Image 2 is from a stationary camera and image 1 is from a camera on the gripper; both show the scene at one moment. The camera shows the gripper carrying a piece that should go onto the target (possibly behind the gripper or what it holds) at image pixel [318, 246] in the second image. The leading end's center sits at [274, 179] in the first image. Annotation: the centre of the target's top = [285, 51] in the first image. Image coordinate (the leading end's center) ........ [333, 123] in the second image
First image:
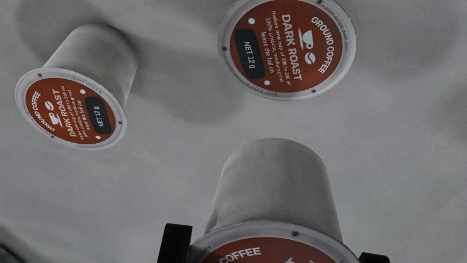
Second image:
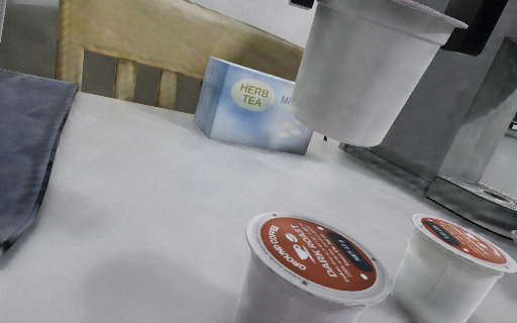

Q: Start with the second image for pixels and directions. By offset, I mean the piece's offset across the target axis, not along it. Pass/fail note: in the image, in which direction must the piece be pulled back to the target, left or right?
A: Right
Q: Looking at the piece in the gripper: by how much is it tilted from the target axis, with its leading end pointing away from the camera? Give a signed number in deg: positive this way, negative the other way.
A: +10
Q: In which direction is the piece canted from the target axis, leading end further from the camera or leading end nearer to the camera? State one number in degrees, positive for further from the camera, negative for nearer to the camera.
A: +10
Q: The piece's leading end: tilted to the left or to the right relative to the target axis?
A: left
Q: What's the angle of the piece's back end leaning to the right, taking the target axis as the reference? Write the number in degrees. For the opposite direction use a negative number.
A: +3
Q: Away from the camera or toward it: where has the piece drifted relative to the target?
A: Away from it
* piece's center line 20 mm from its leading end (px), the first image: [273, 221]
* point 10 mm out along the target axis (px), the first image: [283, 68]
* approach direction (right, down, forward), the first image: [0.13, -0.71, 0.69]
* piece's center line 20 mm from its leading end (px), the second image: [355, 73]
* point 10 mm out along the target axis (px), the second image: [329, 221]
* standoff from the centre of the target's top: 38 mm
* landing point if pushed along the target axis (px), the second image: [300, 210]
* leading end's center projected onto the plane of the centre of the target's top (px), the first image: [280, 106]
